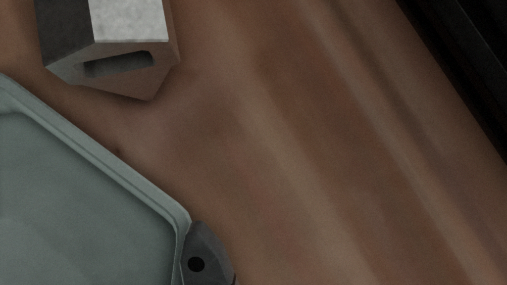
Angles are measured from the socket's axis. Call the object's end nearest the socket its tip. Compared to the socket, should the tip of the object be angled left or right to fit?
Right.
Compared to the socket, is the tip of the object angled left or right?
Left.
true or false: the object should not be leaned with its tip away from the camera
false
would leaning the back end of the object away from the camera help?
no
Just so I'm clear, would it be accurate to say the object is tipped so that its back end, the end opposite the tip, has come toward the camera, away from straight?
No
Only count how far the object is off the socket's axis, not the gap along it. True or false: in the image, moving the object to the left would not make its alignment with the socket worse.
True
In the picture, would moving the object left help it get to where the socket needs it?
Yes
